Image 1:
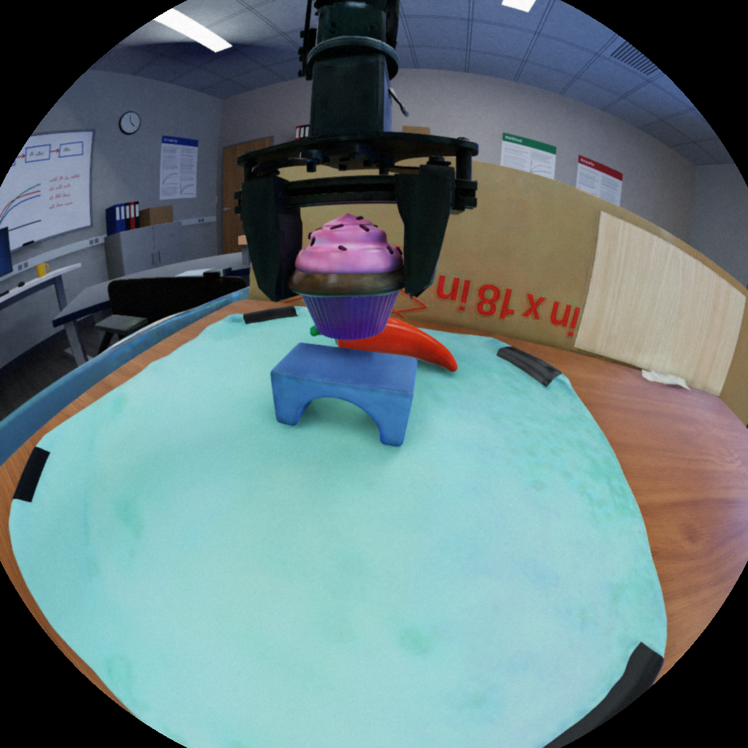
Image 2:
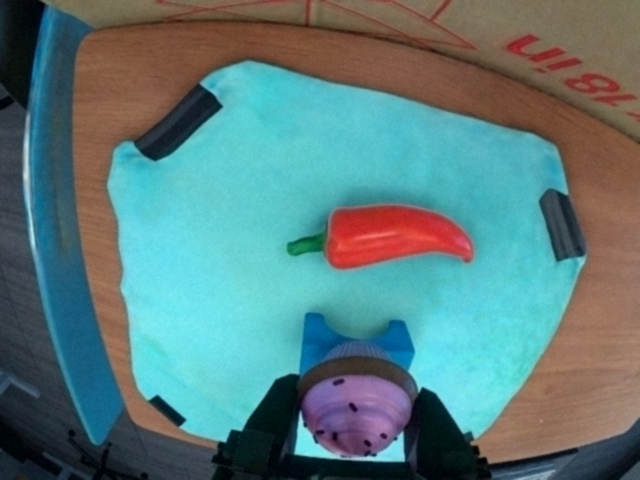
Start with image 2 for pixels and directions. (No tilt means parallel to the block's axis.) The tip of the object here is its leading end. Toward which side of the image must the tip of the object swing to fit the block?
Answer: Left
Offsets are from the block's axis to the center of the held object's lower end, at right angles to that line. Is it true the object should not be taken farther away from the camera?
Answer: No
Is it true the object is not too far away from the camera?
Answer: Yes
